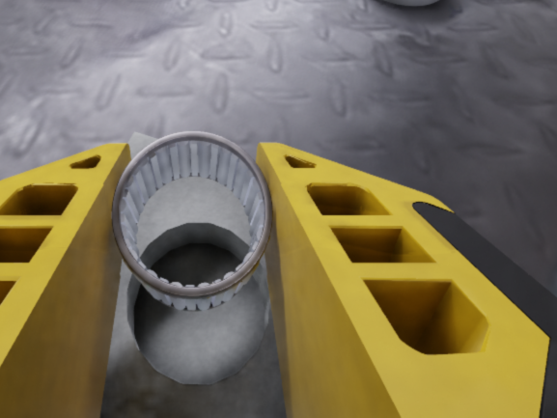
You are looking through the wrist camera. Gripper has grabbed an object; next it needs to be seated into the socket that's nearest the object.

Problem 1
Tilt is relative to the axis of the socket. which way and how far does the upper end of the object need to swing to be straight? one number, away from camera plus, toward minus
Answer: +10°
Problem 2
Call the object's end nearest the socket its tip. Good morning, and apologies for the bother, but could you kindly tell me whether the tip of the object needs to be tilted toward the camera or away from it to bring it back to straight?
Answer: Toward
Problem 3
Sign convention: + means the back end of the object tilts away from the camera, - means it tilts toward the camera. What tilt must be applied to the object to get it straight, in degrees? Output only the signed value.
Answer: +10
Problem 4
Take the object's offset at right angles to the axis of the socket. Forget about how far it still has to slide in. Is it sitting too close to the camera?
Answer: No
